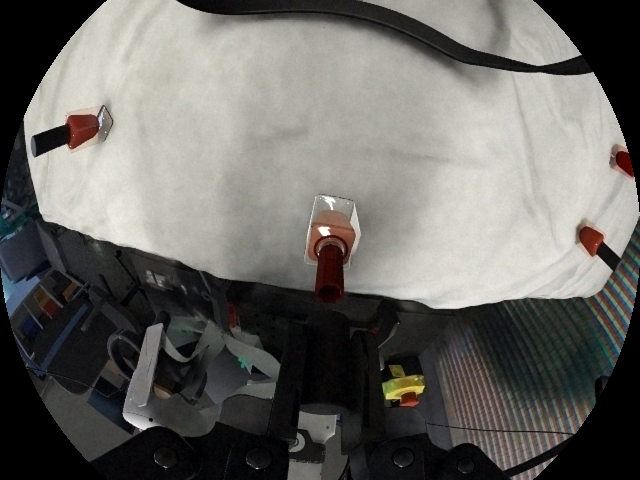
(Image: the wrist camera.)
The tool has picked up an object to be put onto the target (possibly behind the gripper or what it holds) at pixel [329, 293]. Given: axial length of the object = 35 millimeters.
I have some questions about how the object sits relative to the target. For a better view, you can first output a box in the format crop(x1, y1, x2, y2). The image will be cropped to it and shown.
crop(220, 240, 440, 460)
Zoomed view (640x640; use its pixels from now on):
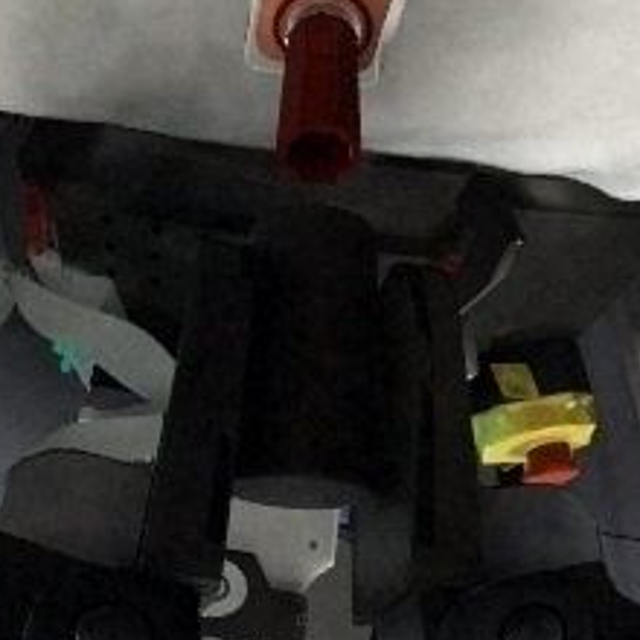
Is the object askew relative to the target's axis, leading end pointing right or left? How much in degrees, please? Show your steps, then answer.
Leading end at [314, 241]
30 mm back along its center line: [300, 456]
If it were straight, that would be at [303, 455]
The difference has a component of 3.7 px left
At about 9.47 px/mm, that's 3.7 / 9.47 = 0.4 mm
Its tail end leans asin(0.4 / 30) = 1° that way, so its leading end points right
Answer: 1° right
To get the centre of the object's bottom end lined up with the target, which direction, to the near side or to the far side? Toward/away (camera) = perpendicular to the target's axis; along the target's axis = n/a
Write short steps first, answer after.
Leading end at [314, 241], target at [318, 155]
Gap along the axis ≈ 11.9 mm
Pushed straight on, it lands at [317, 176]
Its miss has a component of 20.8 px to the far side
Scale that way ≈ 4.72 px/mm
Offset = 20.8 / 4.72 = 4.4 mm
Answer: near side
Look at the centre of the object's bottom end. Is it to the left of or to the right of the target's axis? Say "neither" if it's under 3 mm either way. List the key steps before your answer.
Leading end at [314, 241], target at [318, 155]
Gap along the axis ≈ 11.9 mm
Pushed straight on, it lands at [317, 176]
Its miss has a component of 0.6 px left
Scale that way ≈ 6.95 px/mm
Offset = 0.6 / 6.95 = 0.1 mm
Answer: neither
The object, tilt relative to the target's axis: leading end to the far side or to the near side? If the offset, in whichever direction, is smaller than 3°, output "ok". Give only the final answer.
ok
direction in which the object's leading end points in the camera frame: [0.07, -0.54, 0.84]
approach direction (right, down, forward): [0.06, -0.53, 0.85]
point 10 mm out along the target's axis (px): [316, 209]
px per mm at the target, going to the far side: 4.9
